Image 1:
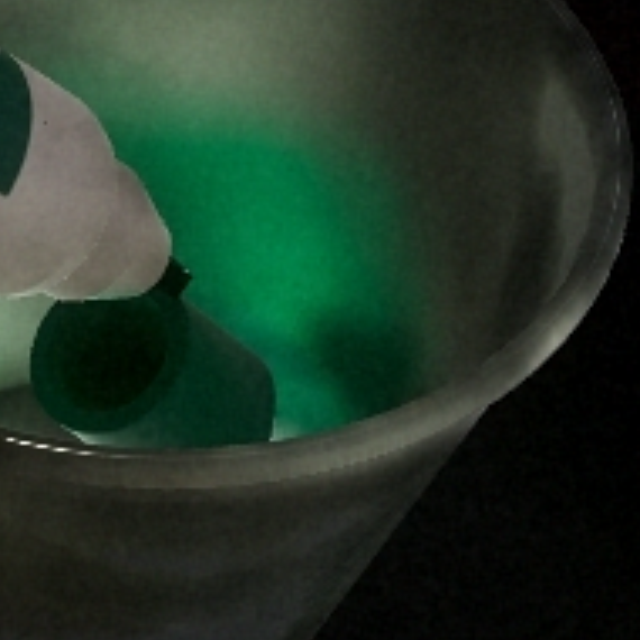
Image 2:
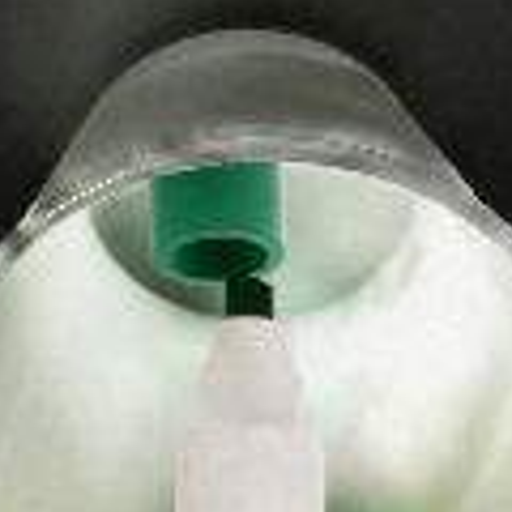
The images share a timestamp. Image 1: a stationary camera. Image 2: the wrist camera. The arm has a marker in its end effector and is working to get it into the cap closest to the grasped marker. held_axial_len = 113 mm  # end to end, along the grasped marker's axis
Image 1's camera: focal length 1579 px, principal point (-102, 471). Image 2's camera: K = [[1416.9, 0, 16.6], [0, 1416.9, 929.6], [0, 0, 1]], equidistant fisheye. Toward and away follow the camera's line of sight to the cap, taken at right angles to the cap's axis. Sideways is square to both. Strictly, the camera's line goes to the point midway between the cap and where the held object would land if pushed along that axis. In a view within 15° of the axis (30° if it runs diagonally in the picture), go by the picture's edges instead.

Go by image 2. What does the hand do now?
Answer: Swing the marker's rear end 4° right and 11° towards the camera, pivoting on its leading end. Move the marker 3 mm left and 10 mm away from the camera. Then push it straight in.
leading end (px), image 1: (176, 277)
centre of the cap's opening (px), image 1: (106, 349)
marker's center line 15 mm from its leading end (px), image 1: (70, 219)
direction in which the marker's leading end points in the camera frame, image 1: [0.69, 0.23, 0.69]
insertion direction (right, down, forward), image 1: [0.54, 0.30, 0.79]
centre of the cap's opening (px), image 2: (219, 259)
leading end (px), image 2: (244, 270)
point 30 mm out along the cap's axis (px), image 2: (233, 488)
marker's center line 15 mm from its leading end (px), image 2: (245, 395)
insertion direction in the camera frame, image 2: [-0.02, -1.00, -0.02]
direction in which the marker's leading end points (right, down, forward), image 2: [0.01, -0.98, -0.21]
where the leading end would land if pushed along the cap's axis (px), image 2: (241, 223)
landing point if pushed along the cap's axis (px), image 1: (203, 304)

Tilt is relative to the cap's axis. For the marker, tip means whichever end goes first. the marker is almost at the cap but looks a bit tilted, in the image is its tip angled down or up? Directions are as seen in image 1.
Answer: its tip is angled up.

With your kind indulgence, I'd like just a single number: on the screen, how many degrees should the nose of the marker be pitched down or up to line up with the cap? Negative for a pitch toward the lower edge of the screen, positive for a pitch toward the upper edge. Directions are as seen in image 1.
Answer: -10°

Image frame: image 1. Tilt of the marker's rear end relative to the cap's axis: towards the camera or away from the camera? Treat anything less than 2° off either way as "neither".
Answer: away

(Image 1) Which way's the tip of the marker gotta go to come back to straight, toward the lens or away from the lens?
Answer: Away
